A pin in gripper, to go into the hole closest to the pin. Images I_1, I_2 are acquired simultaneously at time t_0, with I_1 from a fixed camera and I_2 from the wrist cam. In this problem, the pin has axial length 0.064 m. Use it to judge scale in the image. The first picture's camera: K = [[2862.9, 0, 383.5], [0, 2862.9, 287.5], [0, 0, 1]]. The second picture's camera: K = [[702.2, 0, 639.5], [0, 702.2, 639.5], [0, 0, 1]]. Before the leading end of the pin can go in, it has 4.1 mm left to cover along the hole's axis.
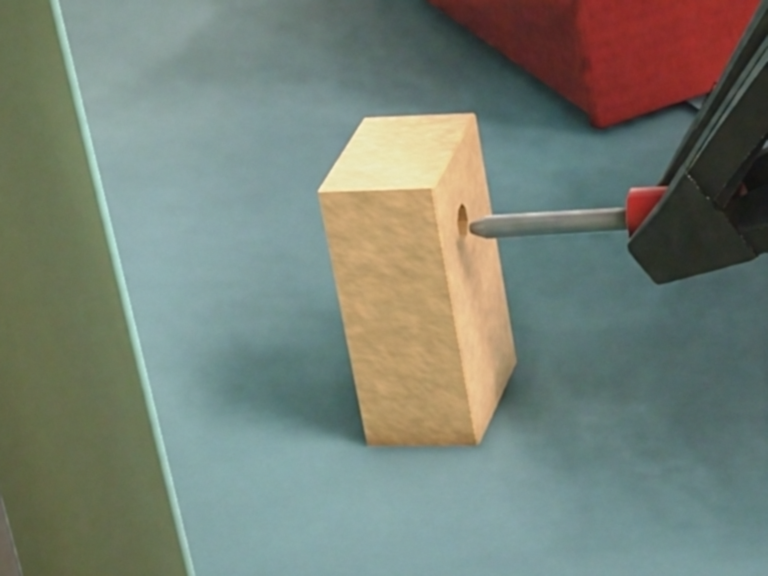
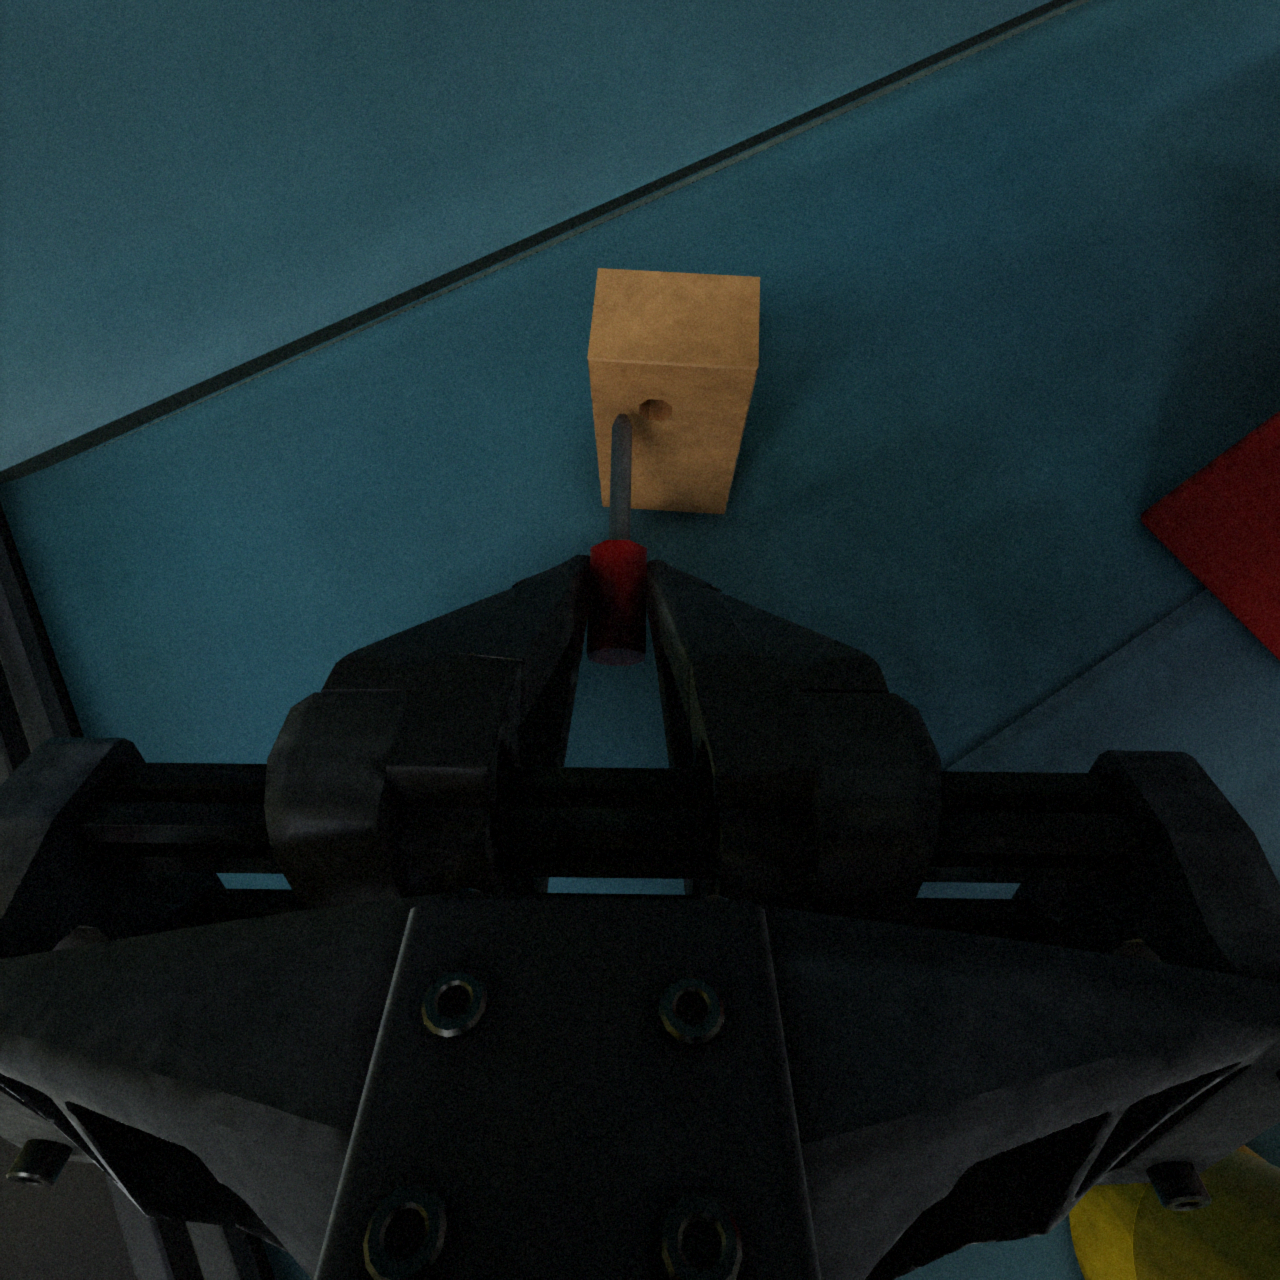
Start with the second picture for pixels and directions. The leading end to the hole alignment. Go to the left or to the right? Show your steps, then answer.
Leading end at (622, 415), hole at (655, 410)
Gap along the axis ≈ 4.1 mm
Pushed straight in, it lands at (623, 402)
Its miss has a component of 32.4 px to the left
Scale that way ≈ 3.91 px/mm
Offset = 32.4 / 3.91 = 8.3 mm
=> Right
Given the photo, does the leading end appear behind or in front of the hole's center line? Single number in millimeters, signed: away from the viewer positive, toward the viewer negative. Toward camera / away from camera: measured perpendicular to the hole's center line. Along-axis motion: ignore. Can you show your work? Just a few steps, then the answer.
The second picture: leading end at (622, 415), hole at (655, 410)
The first picture: leading end at (469, 228), hole at (462, 222)
Let g be the gap along the axis, d the offset away from the second picture's camera, and s the offset to the right in the second picture
s ≈ -8.3 mm
In the second picture it looks 2.0 mm out along the axis: 0.8 g + 0.61 d + 0.02 s = 2.0
In the first picture it looks 1.5 mm across the axis (down is positive): 0.92 d - 0.4 s = 1.5
Solving: g = 4.2 mm, d = -2.0 mm
=> -2.0
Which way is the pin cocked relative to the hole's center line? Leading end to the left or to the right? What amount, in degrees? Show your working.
Leading end at (622, 415)
50 mm back along its center line: (617, 599)
If it were straight, that would be at (605, 598)
The difference has a component of 12.7 px to the right
At about 4.37 px/mm, that's 12.7 / 4.37 = 2.9 mm
Its rear end leans asin(2.9 / 50) = 3° that way, so its leading end points to the left
=> Left, 3°
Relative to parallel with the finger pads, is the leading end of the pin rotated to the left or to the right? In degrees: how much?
0°
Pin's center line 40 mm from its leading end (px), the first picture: (640, 218)
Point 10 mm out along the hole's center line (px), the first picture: (503, 221)
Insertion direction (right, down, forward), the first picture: [-0.95, 0.02, 0.31]
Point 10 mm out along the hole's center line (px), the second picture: (653, 443)
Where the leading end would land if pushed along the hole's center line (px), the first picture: (452, 228)
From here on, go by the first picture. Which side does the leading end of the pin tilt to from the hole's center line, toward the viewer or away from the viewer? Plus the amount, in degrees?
Toward, 3°
